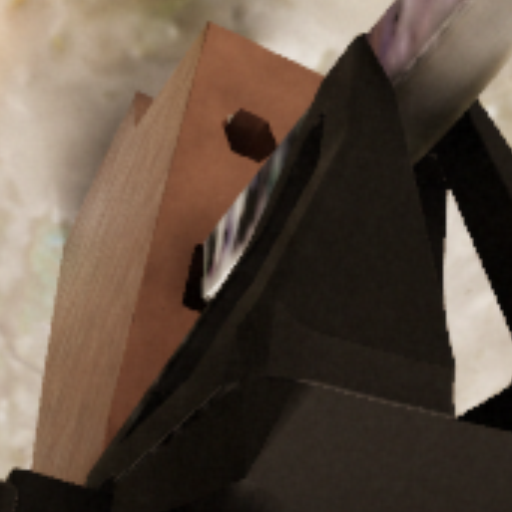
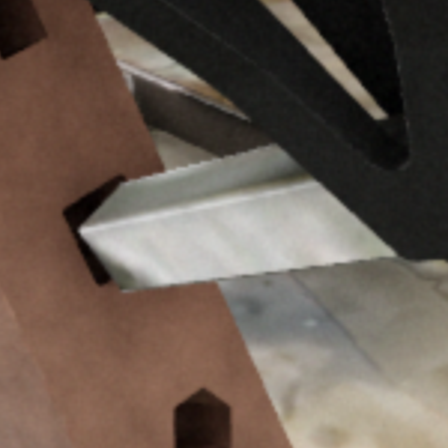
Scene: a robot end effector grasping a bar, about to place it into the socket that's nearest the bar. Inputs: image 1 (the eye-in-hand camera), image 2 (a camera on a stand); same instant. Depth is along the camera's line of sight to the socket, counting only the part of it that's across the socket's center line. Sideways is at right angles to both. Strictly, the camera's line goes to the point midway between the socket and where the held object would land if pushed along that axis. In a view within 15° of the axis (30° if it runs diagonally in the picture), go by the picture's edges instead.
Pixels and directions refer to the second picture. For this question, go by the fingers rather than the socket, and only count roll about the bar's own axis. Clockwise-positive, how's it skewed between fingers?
-10°
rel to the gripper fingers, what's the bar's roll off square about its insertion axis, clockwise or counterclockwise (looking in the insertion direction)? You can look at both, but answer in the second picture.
counterclockwise
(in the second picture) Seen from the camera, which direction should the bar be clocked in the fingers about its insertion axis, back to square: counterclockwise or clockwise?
clockwise
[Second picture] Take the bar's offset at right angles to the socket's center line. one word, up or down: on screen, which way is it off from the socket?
down
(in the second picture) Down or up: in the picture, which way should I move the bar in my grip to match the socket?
up
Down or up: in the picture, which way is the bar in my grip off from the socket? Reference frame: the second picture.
down
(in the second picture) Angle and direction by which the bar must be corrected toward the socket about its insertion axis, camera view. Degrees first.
11° clockwise
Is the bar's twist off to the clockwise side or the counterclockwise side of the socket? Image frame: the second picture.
counterclockwise
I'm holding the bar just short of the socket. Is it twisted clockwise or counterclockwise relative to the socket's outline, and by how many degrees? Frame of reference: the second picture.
Counterclockwise, 11 degrees.
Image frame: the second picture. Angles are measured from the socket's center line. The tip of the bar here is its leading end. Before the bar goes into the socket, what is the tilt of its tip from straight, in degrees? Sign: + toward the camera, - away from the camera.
+3°
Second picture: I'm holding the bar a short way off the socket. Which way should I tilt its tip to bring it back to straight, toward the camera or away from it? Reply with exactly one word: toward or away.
away
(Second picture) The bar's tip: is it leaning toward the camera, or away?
toward
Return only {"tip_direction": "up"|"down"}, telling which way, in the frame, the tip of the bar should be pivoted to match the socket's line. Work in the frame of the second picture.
{"tip_direction": "up"}
